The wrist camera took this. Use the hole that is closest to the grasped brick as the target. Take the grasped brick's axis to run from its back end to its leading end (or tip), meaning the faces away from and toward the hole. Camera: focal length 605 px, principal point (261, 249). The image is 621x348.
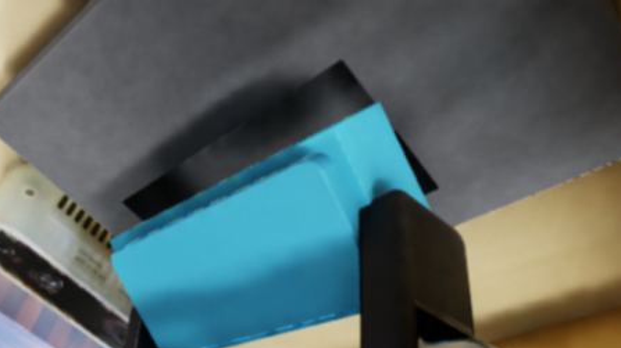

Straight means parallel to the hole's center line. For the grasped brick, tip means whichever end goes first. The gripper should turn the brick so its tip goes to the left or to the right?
So the tip goes to the left.
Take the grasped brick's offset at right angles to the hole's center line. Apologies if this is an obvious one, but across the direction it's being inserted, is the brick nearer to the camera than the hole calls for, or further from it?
nearer
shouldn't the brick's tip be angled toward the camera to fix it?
yes
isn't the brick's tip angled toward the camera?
no
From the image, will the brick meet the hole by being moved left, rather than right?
Yes
